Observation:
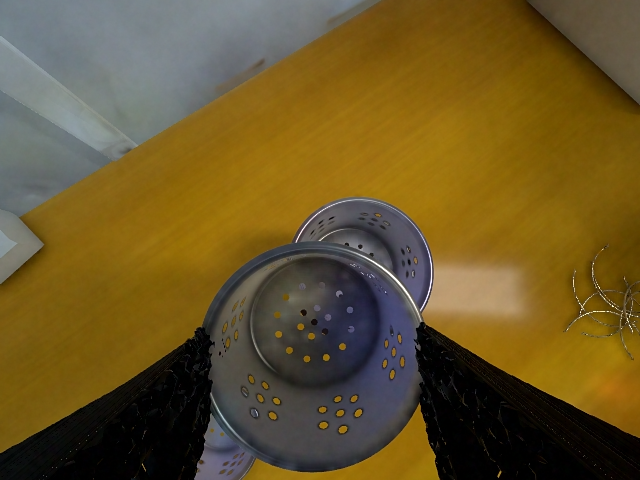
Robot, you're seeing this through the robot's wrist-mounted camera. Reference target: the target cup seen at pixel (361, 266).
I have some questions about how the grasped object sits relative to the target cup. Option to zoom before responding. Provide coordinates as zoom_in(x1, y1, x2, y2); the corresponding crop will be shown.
zoom_in(140, 90, 530, 480)
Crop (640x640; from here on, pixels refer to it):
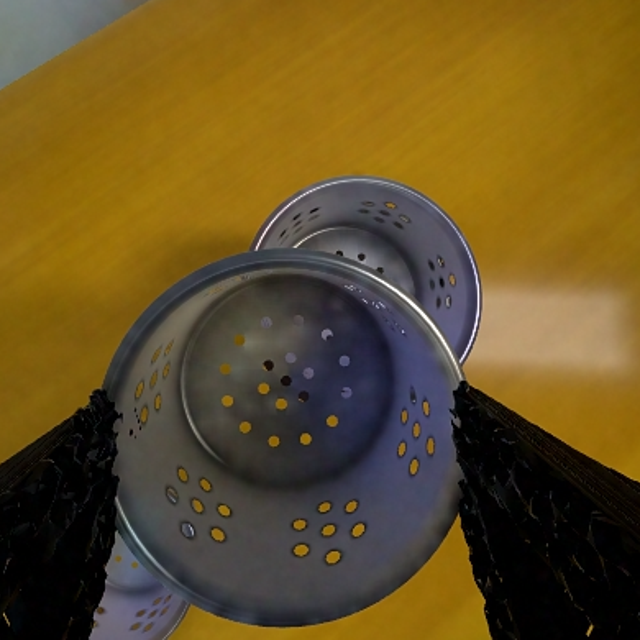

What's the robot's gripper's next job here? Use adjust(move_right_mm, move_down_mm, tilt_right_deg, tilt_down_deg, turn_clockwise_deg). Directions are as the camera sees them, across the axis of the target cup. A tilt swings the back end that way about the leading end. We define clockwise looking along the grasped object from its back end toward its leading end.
adjust(23.3, -25.5, 0, -10, 0)

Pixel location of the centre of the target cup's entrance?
(362, 290)

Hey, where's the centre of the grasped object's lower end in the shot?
(286, 380)

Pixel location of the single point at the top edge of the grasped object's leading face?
(286, 273)

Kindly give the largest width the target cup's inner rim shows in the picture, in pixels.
227 px

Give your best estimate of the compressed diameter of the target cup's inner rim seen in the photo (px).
218 px

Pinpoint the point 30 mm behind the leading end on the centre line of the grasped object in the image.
(286, 426)

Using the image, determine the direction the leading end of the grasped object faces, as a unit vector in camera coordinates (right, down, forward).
[-0.02, -0.01, 1.00]

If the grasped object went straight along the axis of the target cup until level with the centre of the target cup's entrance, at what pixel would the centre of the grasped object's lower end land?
(286, 376)

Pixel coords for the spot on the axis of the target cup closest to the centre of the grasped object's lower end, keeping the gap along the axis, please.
(367, 288)
